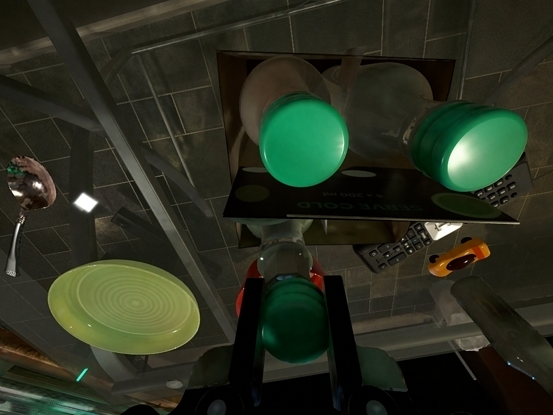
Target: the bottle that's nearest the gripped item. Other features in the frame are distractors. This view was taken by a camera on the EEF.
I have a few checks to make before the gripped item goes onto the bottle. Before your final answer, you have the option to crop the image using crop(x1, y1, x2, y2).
crop(220, 240, 350, 370)
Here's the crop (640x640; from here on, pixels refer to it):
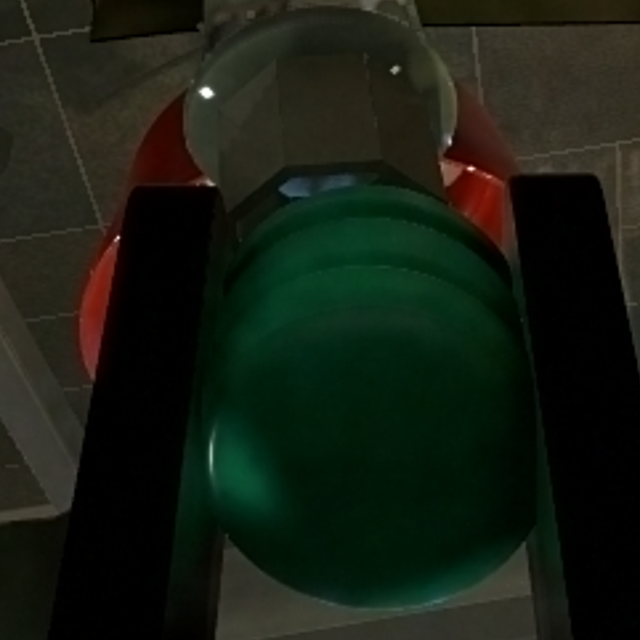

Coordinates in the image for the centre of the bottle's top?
(335, 244)

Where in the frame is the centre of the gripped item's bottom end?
(369, 323)

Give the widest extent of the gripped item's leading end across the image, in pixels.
311

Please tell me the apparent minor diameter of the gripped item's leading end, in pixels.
275

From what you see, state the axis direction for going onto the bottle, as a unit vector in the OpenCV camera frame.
[-0.05, -0.51, 0.86]

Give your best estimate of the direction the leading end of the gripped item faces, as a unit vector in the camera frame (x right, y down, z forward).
[0.07, -0.20, 0.98]

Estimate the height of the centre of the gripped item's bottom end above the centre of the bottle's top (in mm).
5.2

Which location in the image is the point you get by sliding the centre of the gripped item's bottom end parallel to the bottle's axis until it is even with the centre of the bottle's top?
(362, 273)

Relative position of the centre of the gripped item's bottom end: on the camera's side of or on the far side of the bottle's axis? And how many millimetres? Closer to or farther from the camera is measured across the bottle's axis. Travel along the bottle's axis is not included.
4.1 mm to the far side

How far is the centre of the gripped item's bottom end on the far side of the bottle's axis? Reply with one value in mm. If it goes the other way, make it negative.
4.1

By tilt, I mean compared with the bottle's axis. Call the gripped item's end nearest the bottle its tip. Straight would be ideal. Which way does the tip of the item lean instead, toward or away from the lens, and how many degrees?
Away from the lens, 20°

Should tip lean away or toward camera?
toward

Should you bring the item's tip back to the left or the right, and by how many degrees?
The left, 4°
